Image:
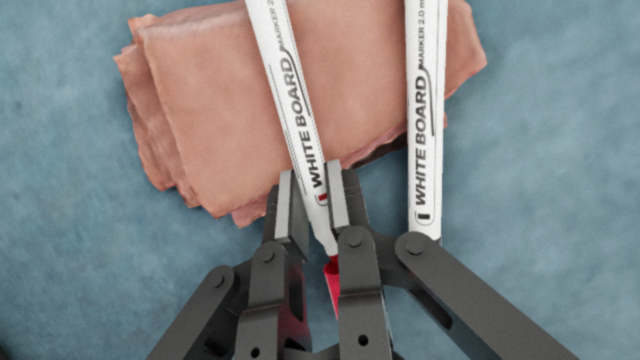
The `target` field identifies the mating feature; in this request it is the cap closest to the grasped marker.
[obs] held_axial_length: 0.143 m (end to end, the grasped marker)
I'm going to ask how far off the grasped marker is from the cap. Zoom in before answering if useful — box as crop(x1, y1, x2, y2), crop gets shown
crop(300, 180, 400, 280)
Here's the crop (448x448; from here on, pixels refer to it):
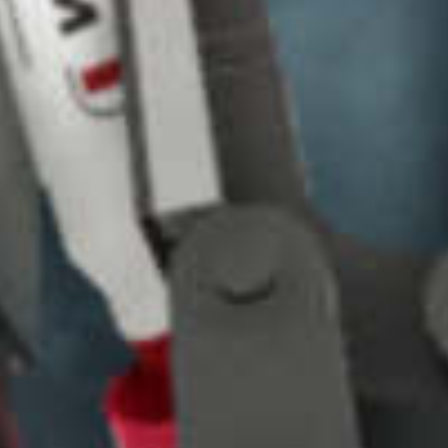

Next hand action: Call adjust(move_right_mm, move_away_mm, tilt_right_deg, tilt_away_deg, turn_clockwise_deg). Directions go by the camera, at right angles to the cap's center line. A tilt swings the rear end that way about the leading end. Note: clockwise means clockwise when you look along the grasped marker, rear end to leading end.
adjust(0.3, -1.9, -1, 1, 0)

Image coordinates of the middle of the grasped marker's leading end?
[159, 368]

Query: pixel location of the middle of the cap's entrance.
[167, 387]

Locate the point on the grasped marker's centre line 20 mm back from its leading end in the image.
[117, 212]

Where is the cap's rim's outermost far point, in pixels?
[158, 356]

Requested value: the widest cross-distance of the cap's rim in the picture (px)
117

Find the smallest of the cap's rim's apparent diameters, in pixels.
67

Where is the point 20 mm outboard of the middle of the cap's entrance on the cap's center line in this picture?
[122, 229]

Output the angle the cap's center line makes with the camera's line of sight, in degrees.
57

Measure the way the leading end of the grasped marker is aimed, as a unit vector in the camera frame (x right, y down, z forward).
[0.24, 0.93, 0.28]

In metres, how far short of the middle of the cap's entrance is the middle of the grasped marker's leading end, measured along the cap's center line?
0.0014 m

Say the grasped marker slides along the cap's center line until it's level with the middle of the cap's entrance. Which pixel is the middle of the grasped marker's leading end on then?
[162, 378]

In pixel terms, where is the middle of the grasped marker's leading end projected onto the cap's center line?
[164, 376]

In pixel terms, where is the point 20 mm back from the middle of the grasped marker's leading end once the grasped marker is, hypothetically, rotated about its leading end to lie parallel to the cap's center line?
[113, 212]

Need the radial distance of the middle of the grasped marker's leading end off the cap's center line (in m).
0.0019
